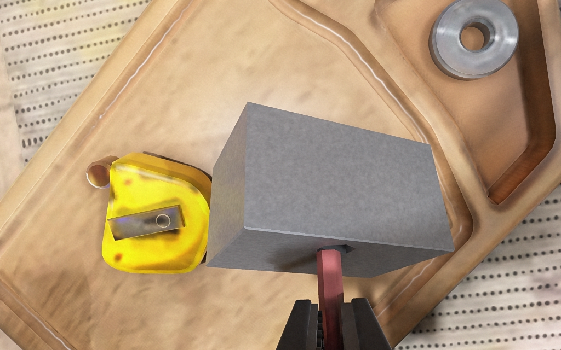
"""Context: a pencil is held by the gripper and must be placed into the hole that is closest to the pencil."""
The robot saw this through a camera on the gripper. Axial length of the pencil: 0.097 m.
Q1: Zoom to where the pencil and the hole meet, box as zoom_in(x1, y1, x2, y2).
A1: zoom_in(240, 190, 400, 350)
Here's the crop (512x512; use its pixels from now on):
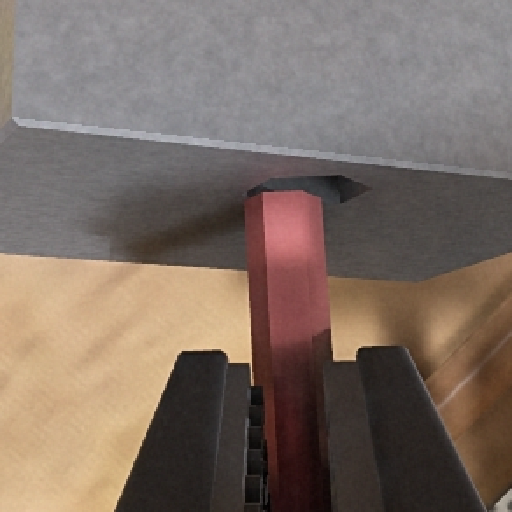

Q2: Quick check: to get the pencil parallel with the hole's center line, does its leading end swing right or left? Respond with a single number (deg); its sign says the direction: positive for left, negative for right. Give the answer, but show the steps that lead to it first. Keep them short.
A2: Leading end at (282, 199)
20 mm back along its center line: (296, 413)
If it were straight, that would be at (298, 413)
The difference has a component of 2.7 px left
At about 10.92 px/mm, that's 2.7 / 10.92 = 0.2 mm
Its tail end leans asin(0.2 / 20) = 1° that way, so its leading end points right
Answer: 1

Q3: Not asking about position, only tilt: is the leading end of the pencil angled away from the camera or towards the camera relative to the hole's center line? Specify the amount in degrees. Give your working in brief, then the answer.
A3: If it were straight, the pencil would be seen about 76° from end-on
It's seen about 77° from end-on
Its tail end leans 77 - 76 = 1° away from the camera, so its leading end points towards the camera
Answer: Towards, 1 degree
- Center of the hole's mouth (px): (307, 191)
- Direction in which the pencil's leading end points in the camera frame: [-0.01, -0.90, 0.43]
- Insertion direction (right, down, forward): [-0.02, -0.89, 0.45]
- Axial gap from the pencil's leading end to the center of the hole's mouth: 0.1 mm
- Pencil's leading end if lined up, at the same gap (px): (307, 192)
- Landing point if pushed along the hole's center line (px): (282, 198)
